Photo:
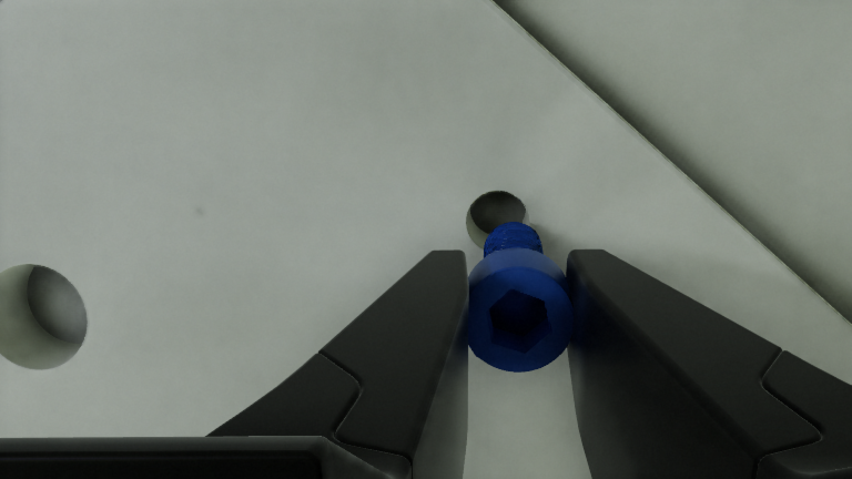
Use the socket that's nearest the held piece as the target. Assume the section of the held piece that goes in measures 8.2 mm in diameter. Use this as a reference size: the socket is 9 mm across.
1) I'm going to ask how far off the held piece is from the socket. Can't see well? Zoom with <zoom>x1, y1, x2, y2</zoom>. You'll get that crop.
<zoom>430, 150, 620, 340</zoom>
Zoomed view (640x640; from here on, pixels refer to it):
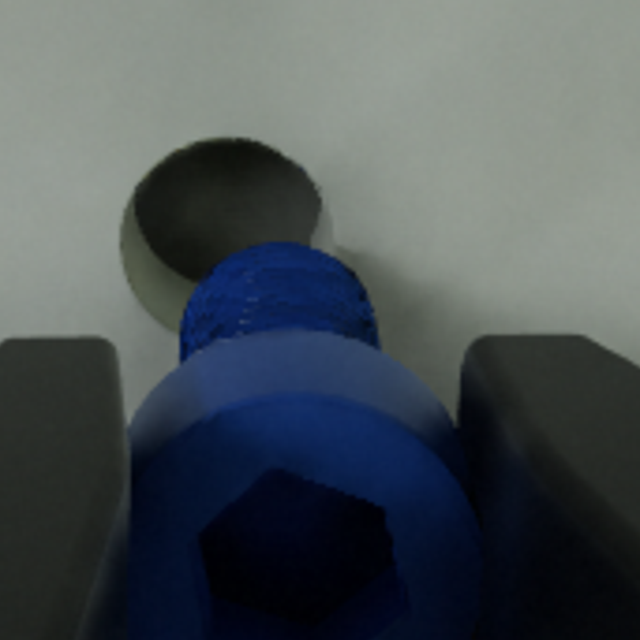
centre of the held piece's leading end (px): (278, 330)
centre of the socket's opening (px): (226, 242)
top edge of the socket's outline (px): (228, 139)
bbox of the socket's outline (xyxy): [123, 140, 330, 344]
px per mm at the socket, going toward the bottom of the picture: 22.7
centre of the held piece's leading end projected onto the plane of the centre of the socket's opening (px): (277, 318)
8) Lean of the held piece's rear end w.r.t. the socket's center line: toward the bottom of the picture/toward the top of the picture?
down
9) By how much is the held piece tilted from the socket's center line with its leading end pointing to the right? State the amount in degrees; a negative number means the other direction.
-0.5
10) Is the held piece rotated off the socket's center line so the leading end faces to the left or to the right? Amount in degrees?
0.5° left
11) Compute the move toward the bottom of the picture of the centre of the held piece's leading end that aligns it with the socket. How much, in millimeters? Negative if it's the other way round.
-3.3
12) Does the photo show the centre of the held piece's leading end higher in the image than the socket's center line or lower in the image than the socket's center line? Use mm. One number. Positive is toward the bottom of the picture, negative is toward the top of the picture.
3.3
